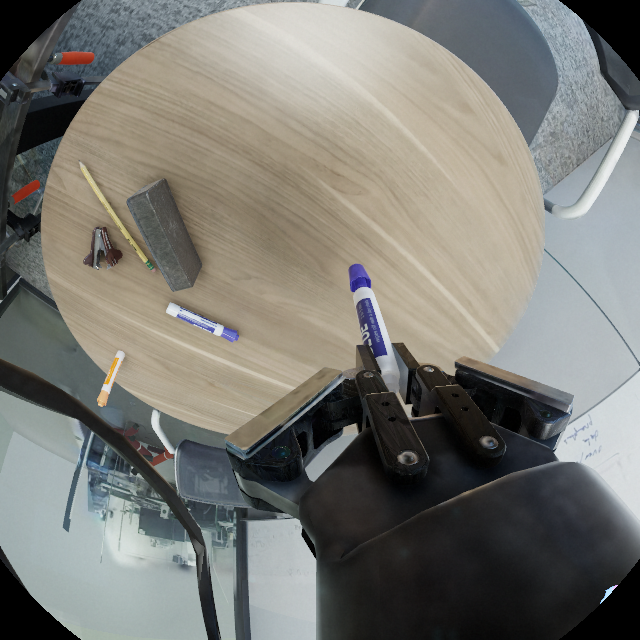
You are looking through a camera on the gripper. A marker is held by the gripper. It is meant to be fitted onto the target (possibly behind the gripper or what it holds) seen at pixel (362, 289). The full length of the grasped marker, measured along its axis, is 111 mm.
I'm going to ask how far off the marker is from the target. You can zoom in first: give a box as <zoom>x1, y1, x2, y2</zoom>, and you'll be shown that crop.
<zoom>310, 250, 410, 350</zoom>
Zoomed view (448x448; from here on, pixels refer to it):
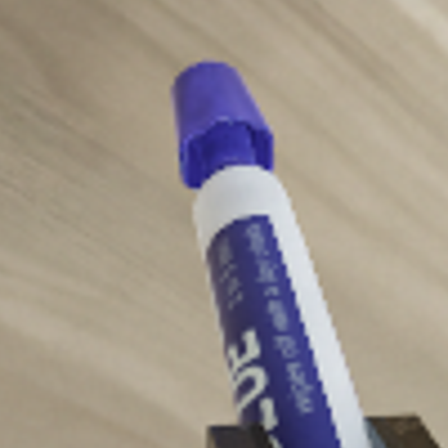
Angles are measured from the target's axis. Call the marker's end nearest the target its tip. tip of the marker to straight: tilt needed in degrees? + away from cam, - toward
-9°
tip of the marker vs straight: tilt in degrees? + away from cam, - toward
+9°
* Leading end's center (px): (240, 206)
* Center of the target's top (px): (233, 177)
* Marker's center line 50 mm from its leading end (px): (288, 377)
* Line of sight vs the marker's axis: 32°
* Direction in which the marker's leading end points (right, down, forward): [-0.01, -0.58, 0.81]
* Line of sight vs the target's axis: 40°
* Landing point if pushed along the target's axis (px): (232, 179)
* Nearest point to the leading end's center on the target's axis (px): (240, 204)
